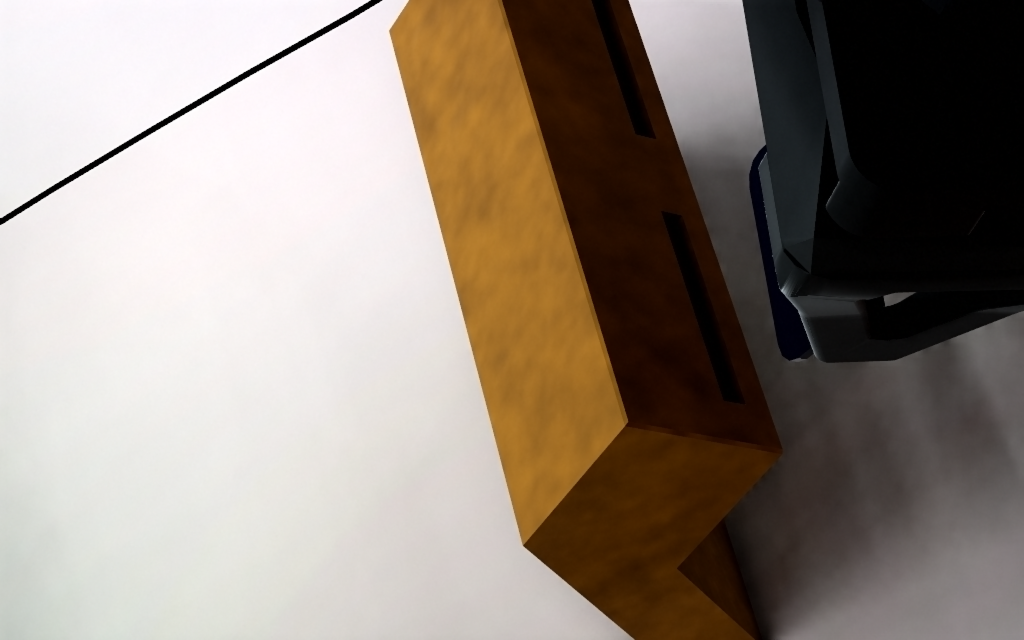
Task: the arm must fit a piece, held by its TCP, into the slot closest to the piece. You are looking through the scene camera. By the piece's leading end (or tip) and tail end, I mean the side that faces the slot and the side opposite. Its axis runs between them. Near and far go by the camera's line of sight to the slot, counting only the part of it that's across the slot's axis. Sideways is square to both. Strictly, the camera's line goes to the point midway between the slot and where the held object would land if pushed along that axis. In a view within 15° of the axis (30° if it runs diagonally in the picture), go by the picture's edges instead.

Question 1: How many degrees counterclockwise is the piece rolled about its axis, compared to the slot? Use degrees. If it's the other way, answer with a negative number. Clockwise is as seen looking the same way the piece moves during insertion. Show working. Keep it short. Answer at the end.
Across its leading end, its midline runs from (750, 172) to (785, 362)
Matched to the slot, that would run from (752, 173) to (783, 362)
So it's rolled about 1° counterclockwise
=> 1
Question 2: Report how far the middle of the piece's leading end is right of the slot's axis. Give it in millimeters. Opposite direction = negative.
4.3
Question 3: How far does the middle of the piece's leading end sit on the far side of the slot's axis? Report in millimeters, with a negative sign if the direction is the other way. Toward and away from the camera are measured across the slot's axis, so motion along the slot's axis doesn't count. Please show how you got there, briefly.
Leading end at (767, 265), slot at (702, 305)
Gap along the axis ≈ 10.9 mm
Pushed straight in, it lands at (734, 305)
Its miss has a component of 20.8 px farther from the camera
Scale that way ≈ 3.22 px/mm
Offset = 20.8 / 3.22 = 6.5 mm
=> 6.5
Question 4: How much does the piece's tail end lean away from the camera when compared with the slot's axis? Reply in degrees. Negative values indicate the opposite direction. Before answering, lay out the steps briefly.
If it were straight, the piece would be seen about 57° from end-on
It's seen about 43° from end-on
Its tail end leans 57 - 43 = 14° closer to the camera, so its leading end points farther from the camera
=> -14
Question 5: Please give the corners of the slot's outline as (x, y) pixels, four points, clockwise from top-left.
(661, 210), (682, 215), (745, 404), (723, 400)
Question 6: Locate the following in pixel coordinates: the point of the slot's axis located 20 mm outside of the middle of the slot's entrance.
(764, 232)
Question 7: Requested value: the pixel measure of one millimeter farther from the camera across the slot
3.3
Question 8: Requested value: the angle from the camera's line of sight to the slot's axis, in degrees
55°
